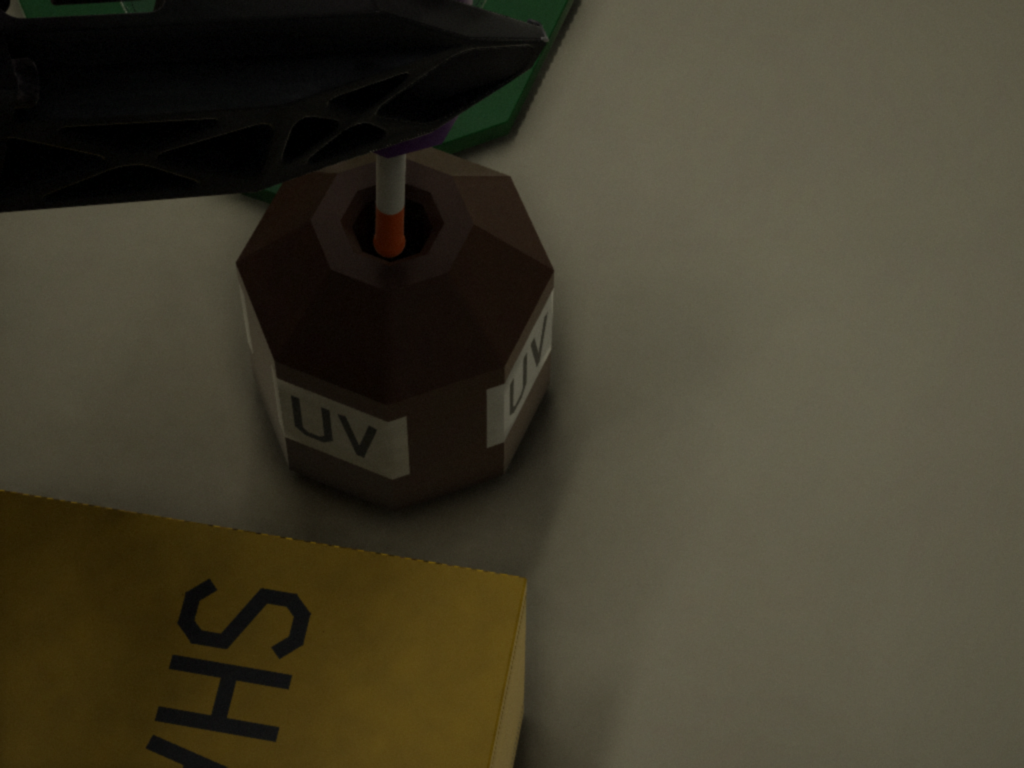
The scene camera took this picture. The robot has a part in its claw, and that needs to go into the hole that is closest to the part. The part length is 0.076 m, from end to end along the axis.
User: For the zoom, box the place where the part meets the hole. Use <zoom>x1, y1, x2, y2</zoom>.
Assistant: <zoom>240, 90, 540, 390</zoom>
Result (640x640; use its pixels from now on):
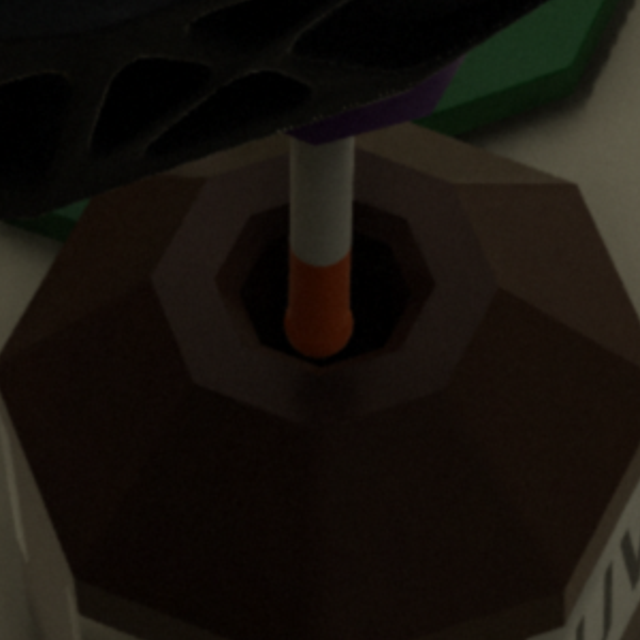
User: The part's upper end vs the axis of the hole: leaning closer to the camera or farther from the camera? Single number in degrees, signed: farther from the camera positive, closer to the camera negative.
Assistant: 0.4
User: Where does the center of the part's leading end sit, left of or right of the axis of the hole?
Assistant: Left
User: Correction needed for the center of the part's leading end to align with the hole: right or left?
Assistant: Right
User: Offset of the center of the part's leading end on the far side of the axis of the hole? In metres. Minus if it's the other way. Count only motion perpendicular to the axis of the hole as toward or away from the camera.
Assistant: -0.0064
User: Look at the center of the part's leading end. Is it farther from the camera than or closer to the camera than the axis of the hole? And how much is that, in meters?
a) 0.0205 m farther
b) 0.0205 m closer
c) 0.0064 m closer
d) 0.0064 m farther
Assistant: c
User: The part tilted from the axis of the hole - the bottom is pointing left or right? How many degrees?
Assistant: 2.7 deg left
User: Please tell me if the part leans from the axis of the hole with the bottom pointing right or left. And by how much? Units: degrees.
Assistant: 2.7 deg left
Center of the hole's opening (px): (324, 282)
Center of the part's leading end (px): (318, 342)
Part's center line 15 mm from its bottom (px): (320, 214)
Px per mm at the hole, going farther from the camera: 12.2
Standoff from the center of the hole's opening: 0.0025 m
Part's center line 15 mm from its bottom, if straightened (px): (310, 216)
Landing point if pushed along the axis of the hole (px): (319, 362)
